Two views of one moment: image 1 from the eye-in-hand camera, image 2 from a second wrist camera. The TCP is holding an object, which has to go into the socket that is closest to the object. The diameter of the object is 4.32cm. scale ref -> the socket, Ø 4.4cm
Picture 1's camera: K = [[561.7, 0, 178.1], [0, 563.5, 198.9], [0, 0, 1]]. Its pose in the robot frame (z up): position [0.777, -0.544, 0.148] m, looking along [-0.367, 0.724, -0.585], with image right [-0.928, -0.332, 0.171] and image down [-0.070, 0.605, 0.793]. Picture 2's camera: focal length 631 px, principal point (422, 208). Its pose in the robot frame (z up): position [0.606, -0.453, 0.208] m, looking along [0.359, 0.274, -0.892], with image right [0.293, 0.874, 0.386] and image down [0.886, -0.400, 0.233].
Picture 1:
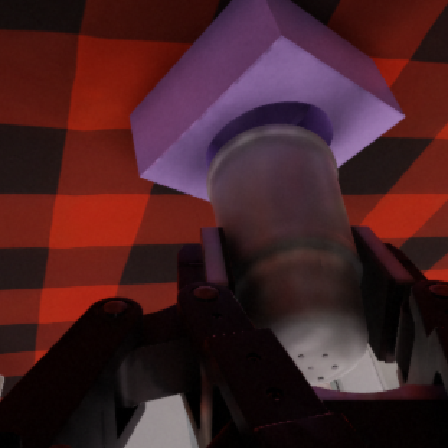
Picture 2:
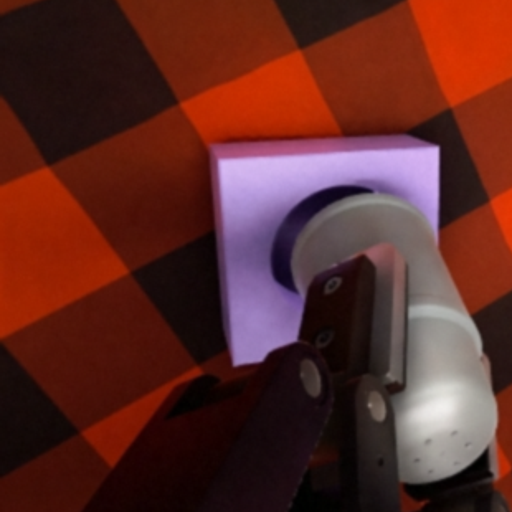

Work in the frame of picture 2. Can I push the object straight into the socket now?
No. Swing the object's tail end 4.9° to the right and 15.5° toward the top of the picture, pivoting on its leading end. Move the object 4.3 mm to the left and 1.8 mm toward the bottom of the picture. Then slide it straight in.
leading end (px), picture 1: (270, 177)
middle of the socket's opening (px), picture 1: (269, 150)
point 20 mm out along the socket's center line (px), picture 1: (286, 197)
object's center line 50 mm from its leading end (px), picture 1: (295, 293)
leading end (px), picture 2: (364, 255)
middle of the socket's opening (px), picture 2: (343, 254)
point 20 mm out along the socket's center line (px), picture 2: (363, 276)
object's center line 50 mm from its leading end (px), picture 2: (411, 374)
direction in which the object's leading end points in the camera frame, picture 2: [-0.29, -0.49, 0.82]
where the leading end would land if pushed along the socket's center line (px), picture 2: (356, 247)
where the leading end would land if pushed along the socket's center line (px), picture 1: (264, 159)

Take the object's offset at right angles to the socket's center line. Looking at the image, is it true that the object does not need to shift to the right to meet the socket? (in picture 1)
No

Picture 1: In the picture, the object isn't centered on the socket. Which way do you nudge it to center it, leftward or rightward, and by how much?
Rightward, 2.6 mm
